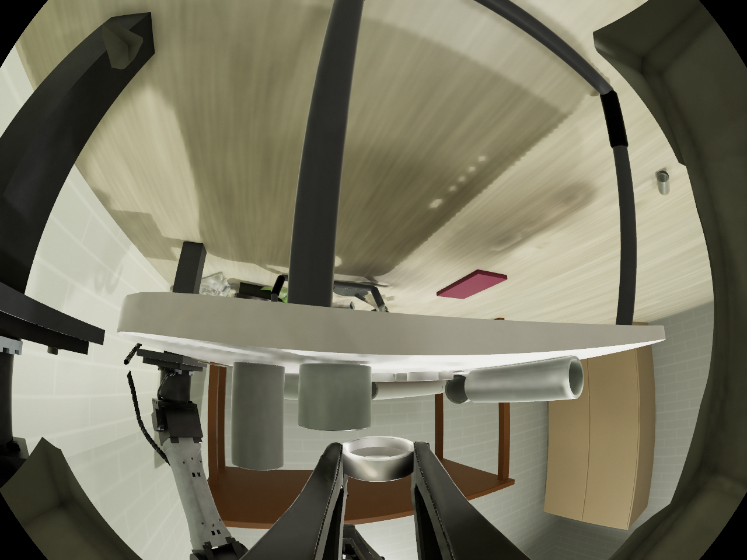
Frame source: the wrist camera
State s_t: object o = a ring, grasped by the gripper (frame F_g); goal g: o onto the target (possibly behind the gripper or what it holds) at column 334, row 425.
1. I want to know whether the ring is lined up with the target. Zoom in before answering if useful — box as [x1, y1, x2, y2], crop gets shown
[290, 280, 570, 560]
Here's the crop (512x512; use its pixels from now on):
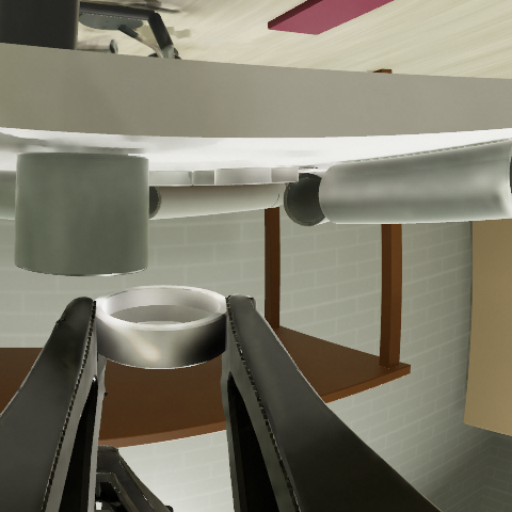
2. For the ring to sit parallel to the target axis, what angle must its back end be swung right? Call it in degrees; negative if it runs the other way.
-1
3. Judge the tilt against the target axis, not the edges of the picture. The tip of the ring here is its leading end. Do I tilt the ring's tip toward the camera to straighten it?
No.
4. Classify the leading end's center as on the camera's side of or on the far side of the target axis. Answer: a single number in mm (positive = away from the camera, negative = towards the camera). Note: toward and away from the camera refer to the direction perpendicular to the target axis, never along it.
-4
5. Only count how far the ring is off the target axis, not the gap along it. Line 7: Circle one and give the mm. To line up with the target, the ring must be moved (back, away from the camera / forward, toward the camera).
Back, away from the camera, 4 mm
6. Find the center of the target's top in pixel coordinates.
[81, 265]
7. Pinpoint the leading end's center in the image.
[160, 304]
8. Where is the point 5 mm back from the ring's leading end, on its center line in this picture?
[161, 328]
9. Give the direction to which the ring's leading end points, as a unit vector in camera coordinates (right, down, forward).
[-0.01, -0.97, 0.23]
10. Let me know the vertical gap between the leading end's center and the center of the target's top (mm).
7 mm
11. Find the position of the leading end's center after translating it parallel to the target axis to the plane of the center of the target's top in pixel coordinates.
[161, 270]
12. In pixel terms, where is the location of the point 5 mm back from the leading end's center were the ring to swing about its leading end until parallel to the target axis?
[160, 328]
